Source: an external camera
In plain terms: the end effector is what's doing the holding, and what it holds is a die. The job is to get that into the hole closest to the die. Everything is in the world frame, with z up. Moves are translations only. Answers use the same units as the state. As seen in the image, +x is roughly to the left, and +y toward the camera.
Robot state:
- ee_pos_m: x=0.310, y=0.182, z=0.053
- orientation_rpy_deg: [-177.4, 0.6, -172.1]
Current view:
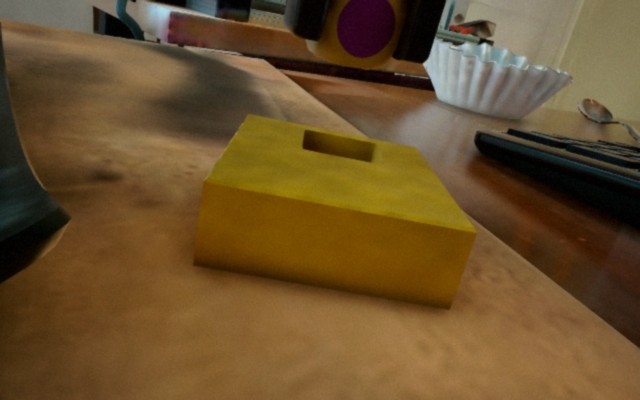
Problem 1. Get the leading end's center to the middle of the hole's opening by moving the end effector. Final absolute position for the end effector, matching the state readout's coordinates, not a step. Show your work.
Now at x=0.310, y=0.182, z=0.053
Move by x=-0.004, y=0.006, z=-0.023
x: 0.310 - 0.004 = 0.306
y: 0.182 + 0.006 = 0.188
z: 0.053 - 0.023 = 0.030
=> x=0.306, y=0.188, z=0.030
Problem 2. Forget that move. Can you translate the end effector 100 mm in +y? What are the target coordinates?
x=0.310, y=0.282, z=0.053
